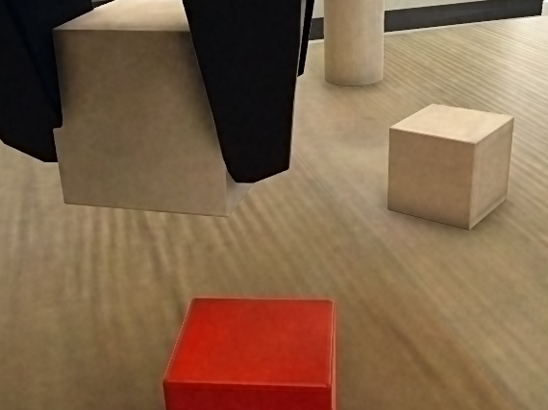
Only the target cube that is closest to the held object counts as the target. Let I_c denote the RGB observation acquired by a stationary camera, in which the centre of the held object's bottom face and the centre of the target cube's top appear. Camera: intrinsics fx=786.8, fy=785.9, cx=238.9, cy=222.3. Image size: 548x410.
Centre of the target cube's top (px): (254, 336)
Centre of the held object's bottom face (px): (176, 179)
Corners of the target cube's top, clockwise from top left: (190, 295), (335, 297), (332, 387), (159, 381)
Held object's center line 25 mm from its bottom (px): (163, 34)
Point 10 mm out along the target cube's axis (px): (251, 289)
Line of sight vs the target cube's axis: 56°
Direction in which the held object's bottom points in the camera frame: [0.05, 0.91, 0.41]
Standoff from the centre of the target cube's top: 30.0 mm
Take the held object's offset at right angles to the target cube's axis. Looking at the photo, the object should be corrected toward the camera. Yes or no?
Yes
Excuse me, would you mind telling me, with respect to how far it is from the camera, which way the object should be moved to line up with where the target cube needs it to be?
Nearer the camera
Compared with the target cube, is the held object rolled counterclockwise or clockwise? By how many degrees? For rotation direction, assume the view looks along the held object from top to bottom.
Clockwise, 10°
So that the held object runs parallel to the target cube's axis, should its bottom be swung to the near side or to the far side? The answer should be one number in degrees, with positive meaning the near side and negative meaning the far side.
-1
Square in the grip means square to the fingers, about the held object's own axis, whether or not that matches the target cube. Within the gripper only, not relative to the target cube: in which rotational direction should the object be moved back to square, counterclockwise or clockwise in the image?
Counterclockwise
